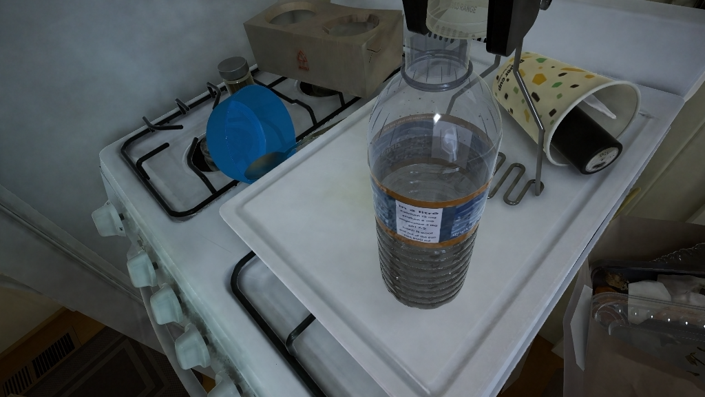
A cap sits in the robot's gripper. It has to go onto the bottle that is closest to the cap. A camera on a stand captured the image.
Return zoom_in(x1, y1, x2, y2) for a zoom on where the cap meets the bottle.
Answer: zoom_in(350, 0, 540, 190)
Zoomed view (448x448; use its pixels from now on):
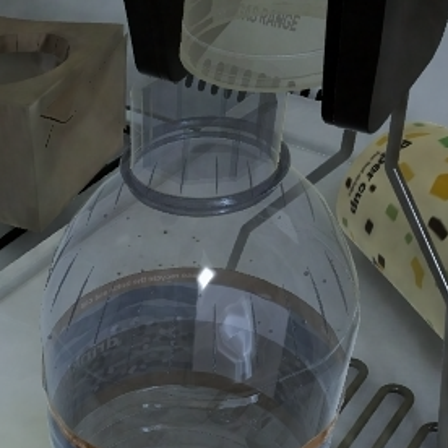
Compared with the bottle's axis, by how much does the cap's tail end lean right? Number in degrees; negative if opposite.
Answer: 0
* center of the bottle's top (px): (207, 94)
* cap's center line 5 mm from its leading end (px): (277, 13)
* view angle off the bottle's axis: 64 degrees
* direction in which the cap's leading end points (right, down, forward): [0.12, 0.63, 0.76]
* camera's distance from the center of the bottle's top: 14.4 cm
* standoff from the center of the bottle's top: 6.9 mm
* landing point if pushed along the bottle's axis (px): (266, 94)
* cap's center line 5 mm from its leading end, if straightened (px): (277, 13)
